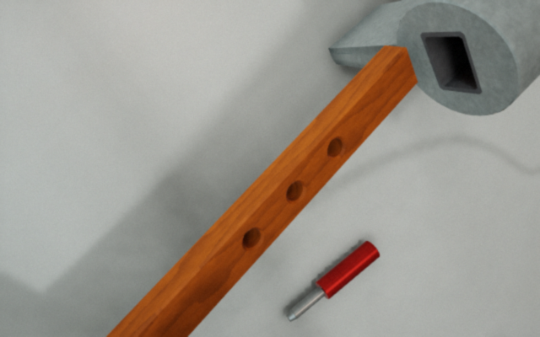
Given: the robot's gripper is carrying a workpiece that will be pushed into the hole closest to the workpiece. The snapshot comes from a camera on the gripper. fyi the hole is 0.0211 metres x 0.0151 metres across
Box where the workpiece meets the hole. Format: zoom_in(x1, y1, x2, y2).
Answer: zoom_in(230, 0, 520, 290)
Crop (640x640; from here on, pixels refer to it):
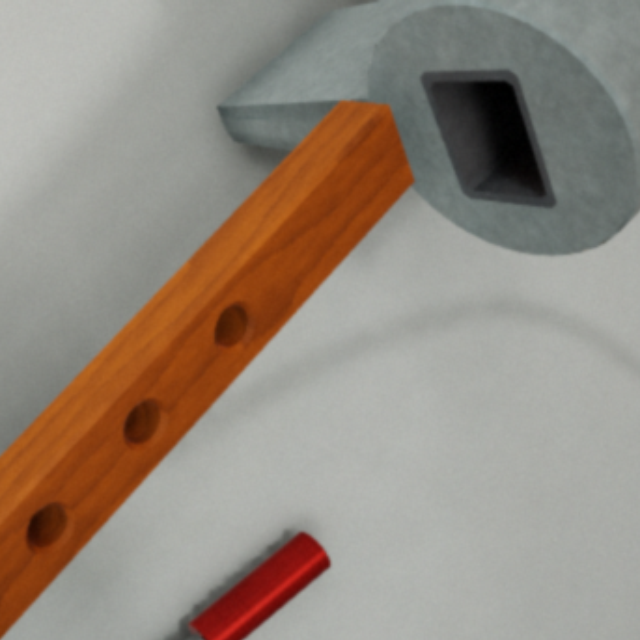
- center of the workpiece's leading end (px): (379, 139)
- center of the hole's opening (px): (487, 139)
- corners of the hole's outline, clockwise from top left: (427, 81), (511, 80), (548, 198), (467, 189)
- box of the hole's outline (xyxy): [427, 80, 548, 198]
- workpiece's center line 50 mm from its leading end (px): (178, 356)
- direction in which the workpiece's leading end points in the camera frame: [0.68, -0.71, 0.21]
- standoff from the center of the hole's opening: 8.4 mm
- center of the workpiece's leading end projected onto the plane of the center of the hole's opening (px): (413, 108)
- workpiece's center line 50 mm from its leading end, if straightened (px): (160, 339)
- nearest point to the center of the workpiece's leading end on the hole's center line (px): (452, 173)
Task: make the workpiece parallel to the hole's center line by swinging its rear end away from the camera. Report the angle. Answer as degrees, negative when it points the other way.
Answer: +1
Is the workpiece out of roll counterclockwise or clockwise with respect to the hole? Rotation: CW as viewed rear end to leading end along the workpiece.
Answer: clockwise
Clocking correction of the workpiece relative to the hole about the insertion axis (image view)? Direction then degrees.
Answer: CCW 7 deg
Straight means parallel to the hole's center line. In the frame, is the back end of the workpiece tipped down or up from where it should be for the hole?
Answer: down
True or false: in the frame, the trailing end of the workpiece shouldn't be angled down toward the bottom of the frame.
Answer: True
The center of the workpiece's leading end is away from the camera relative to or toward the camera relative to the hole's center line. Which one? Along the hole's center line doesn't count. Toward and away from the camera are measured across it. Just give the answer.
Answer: away
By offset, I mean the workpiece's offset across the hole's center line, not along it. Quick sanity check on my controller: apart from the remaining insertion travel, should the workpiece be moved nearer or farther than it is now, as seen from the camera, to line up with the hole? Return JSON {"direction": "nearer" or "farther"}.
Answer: {"direction": "nearer"}
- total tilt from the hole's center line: 4°
